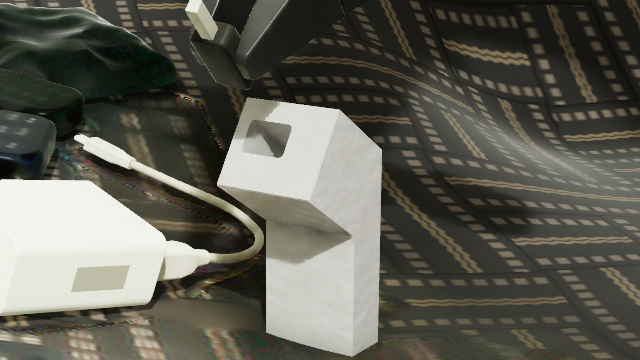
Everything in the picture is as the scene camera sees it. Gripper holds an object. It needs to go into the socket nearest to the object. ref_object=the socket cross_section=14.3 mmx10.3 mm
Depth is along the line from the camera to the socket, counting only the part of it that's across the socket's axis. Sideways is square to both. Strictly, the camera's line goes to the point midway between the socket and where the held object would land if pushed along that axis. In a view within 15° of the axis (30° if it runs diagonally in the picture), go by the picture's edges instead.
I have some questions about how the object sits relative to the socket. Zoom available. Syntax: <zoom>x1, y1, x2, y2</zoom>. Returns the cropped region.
<zoom>140, 0, 370, 230</zoom>
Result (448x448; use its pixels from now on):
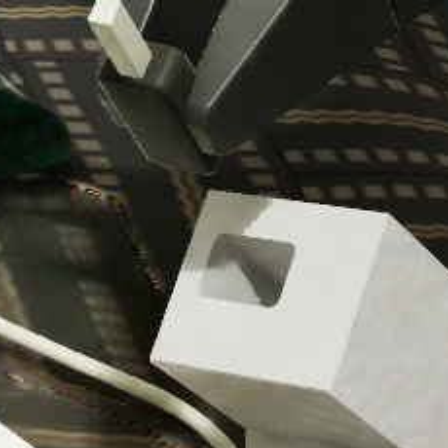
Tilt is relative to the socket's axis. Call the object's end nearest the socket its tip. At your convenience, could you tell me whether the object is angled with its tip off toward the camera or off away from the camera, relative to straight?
Away
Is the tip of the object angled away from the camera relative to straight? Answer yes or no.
yes
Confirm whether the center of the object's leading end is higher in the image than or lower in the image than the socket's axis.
higher
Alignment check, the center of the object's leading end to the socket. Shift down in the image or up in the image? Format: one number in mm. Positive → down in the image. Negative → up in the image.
+7.9
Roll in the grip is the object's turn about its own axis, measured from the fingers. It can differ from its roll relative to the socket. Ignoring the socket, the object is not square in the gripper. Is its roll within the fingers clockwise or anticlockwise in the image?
Anticlockwise
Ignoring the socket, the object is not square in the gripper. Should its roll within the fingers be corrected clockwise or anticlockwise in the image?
Clockwise
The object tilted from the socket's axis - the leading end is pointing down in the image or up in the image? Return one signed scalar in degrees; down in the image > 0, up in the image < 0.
+10
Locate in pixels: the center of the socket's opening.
(246, 269)
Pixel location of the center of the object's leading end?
(191, 151)
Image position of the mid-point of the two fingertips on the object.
(166, 131)
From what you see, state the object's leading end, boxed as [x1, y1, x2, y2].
[148, 123, 235, 180]
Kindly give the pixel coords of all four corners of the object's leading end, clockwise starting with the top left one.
(166, 123), (235, 137), (217, 180), (148, 165)
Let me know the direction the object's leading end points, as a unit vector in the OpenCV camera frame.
[0.24, 0.43, 0.87]
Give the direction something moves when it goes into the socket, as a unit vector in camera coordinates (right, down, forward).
[0.44, 0.36, 0.82]
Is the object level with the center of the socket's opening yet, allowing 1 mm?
no
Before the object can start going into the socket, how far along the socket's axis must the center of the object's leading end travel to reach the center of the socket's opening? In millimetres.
20.7 mm
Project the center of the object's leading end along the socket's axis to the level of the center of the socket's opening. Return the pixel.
(261, 211)
